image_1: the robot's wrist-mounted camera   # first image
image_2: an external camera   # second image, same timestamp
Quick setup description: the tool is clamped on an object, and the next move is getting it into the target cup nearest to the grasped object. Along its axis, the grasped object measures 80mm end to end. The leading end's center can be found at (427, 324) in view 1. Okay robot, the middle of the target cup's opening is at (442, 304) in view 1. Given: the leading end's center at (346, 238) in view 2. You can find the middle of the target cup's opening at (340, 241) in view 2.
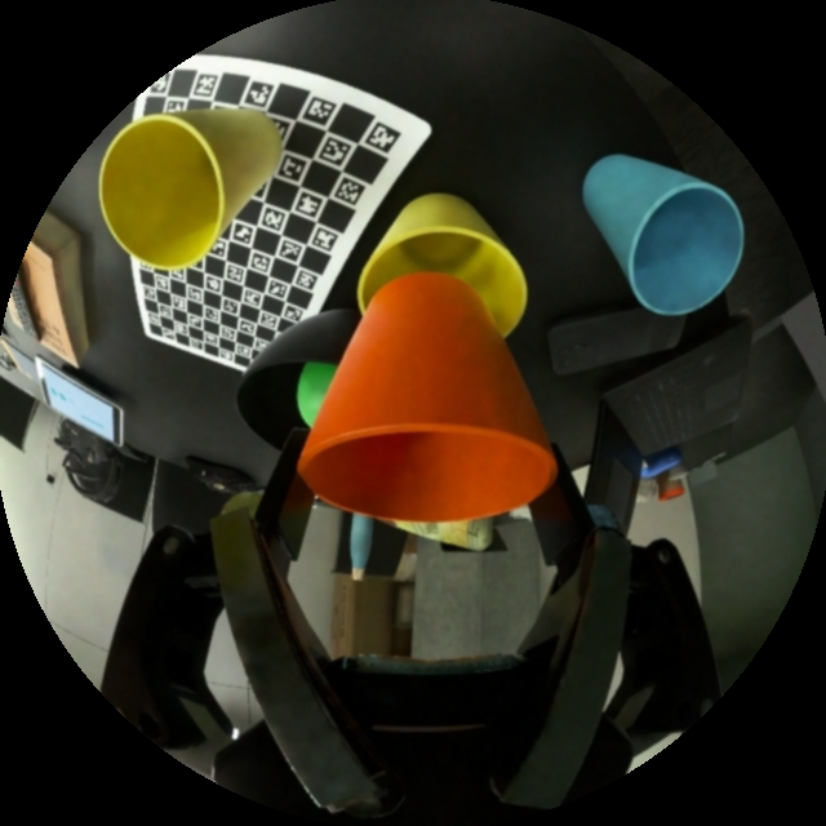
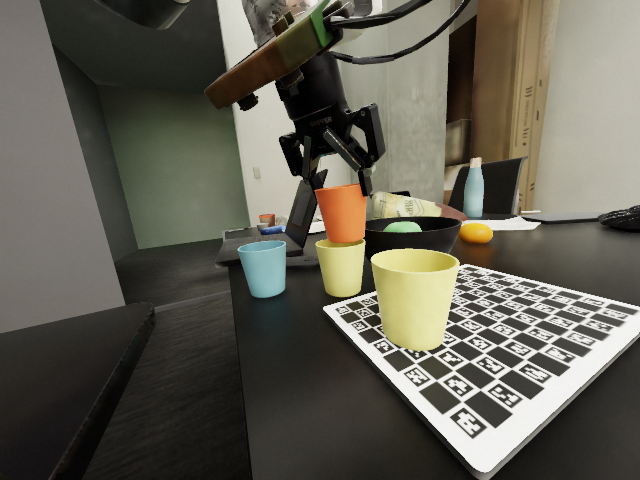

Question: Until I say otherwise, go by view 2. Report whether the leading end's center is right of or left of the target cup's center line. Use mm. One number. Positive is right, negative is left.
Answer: 10.2
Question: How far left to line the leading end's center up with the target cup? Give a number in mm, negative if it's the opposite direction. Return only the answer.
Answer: 10.2
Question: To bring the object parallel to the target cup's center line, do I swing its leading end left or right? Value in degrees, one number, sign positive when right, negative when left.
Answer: -3
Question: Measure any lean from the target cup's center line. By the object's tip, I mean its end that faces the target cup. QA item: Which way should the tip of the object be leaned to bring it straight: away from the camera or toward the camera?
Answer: The tip should be leaned 4° toward the camera.
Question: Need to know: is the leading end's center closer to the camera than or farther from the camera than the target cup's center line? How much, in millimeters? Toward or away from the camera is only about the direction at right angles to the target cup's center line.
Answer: Farther, 5.1 mm
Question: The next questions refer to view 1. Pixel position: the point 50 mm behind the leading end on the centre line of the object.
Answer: (427, 412)
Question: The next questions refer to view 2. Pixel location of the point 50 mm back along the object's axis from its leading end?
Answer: (342, 206)
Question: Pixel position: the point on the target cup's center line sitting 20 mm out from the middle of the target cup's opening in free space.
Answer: (339, 229)
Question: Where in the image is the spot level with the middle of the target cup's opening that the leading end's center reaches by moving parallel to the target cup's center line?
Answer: (346, 240)
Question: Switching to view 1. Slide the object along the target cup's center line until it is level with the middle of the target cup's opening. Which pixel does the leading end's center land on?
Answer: (427, 318)
